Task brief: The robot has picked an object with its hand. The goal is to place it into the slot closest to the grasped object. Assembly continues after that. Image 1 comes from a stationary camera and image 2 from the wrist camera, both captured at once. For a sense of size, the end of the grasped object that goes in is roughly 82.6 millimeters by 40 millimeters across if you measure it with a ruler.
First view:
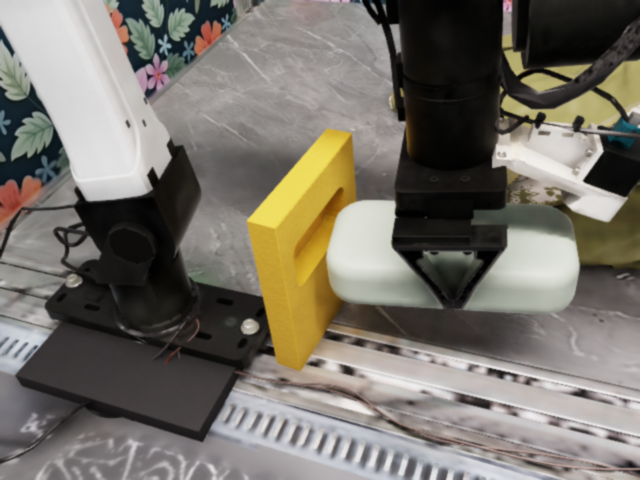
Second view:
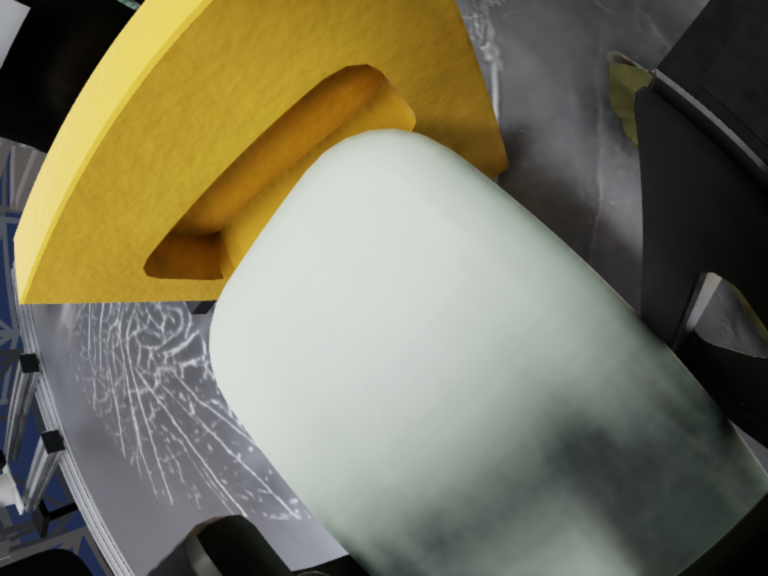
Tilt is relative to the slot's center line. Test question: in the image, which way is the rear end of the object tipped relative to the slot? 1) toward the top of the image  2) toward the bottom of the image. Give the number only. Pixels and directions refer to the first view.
1

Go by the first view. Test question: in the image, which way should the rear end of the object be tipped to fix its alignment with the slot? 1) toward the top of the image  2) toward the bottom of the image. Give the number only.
2

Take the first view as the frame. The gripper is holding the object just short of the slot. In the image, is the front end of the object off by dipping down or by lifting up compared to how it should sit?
down

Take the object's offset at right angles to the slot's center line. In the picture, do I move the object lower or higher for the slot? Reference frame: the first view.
Move it higher in the picture.

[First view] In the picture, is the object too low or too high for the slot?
It's too low in the picture.

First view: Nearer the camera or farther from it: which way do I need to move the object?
Nearer the camera.

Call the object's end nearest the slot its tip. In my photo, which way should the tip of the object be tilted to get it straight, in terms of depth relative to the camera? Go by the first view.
Away from the camera

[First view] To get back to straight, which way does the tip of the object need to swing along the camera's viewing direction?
Away from the camera
